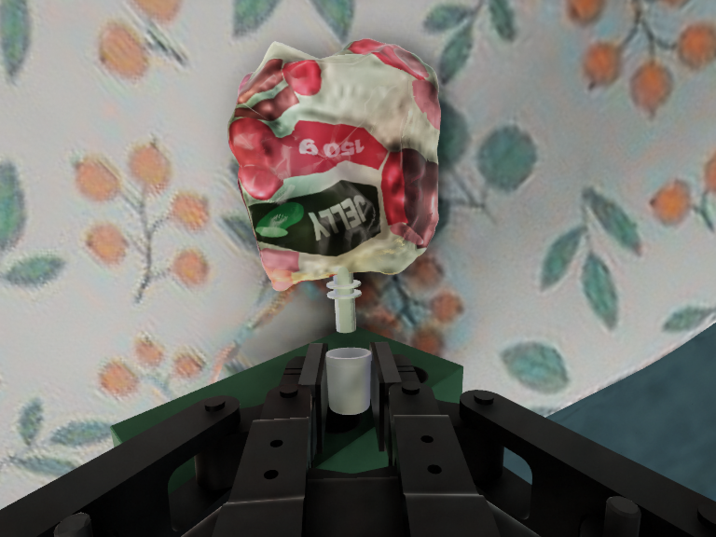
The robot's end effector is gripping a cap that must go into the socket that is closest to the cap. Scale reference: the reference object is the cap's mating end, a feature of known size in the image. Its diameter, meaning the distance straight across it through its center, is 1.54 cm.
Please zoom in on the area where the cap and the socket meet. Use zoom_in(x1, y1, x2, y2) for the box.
zoom_in(280, 330, 420, 470)
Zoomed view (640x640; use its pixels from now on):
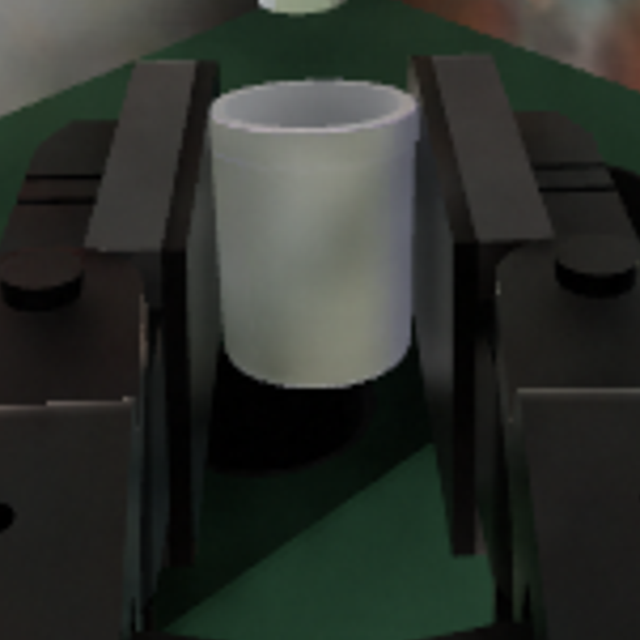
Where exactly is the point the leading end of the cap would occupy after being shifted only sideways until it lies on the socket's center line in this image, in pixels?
(263, 373)
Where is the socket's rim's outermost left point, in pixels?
(160, 409)
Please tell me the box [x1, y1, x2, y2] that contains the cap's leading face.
[225, 324, 410, 396]
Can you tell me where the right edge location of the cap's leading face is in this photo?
(410, 354)
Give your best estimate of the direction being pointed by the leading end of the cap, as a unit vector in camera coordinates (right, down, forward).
[0.02, 1.00, 0.04]
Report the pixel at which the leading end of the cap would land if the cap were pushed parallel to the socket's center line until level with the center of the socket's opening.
(319, 388)
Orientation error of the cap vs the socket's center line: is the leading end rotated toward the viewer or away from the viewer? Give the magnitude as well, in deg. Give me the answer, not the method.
Toward, 13°
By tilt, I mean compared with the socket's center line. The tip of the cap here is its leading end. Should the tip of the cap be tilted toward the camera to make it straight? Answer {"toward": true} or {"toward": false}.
{"toward": false}
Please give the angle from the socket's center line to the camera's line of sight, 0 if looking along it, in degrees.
55°
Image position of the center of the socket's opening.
(264, 403)
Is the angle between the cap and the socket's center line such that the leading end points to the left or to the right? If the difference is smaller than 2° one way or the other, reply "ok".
ok
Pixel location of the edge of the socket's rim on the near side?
(265, 471)
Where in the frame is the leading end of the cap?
(318, 358)
